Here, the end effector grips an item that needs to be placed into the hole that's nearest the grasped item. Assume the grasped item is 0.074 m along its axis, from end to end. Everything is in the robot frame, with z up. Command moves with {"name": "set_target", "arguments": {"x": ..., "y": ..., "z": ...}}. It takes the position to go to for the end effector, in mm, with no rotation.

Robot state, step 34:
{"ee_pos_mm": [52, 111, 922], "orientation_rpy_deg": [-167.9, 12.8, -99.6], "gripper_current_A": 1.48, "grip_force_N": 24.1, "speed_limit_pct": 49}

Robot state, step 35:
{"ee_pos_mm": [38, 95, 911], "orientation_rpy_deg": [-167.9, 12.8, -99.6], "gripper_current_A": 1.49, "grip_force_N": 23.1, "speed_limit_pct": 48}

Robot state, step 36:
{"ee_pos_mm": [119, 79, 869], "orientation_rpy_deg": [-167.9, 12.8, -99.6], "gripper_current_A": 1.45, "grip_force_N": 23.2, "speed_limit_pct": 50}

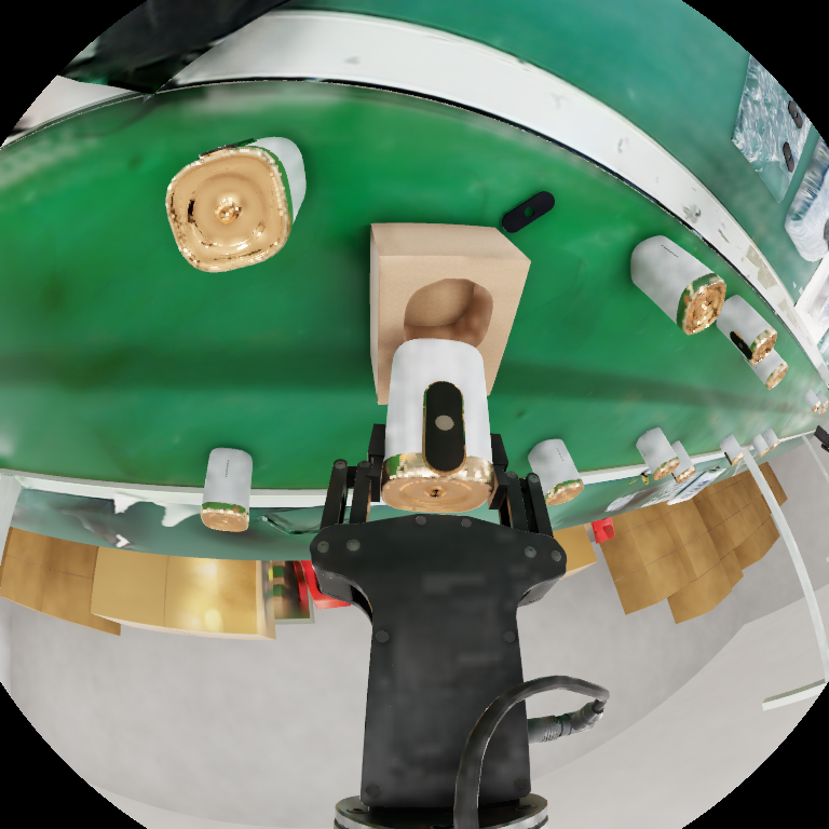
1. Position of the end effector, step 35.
[38, 95, 911]
